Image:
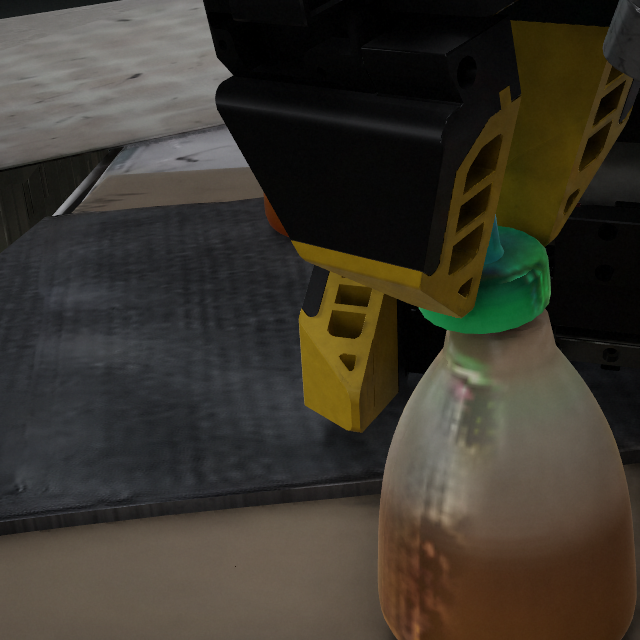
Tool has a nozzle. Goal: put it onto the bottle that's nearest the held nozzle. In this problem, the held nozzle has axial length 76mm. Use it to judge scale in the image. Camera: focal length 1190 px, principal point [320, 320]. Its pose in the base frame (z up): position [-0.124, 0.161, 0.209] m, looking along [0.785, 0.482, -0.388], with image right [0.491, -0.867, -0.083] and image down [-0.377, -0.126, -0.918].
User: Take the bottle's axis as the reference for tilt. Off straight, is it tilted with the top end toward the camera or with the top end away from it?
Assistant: Top toward
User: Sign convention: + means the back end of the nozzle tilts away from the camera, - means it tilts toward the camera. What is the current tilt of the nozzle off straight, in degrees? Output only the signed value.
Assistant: -10
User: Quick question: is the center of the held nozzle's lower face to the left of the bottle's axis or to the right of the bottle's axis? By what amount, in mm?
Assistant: 3.4 mm left
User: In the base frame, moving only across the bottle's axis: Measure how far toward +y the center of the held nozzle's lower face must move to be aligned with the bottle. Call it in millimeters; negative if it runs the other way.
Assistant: -2.6
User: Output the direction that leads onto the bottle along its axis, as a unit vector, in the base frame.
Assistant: [0.00, 0.00, -1.00]
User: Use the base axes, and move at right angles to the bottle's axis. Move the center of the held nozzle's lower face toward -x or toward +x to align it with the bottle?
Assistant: +x
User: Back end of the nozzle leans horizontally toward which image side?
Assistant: Left
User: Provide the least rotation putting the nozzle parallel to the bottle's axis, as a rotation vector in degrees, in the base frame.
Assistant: [-2, 10, 0]
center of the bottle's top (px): [498, 315]
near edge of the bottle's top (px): [499, 336]
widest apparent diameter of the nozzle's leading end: 133 px
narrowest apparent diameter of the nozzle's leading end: 71 px
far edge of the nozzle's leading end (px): [482, 265]
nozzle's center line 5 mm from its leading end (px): [482, 281]
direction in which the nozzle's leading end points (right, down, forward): [0.14, 0.83, 0.54]
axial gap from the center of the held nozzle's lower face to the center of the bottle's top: 5.0 mm
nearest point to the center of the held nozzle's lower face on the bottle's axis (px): [497, 296]
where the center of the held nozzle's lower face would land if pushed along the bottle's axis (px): [484, 318]
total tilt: 10 deg
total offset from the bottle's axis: 3.7 mm
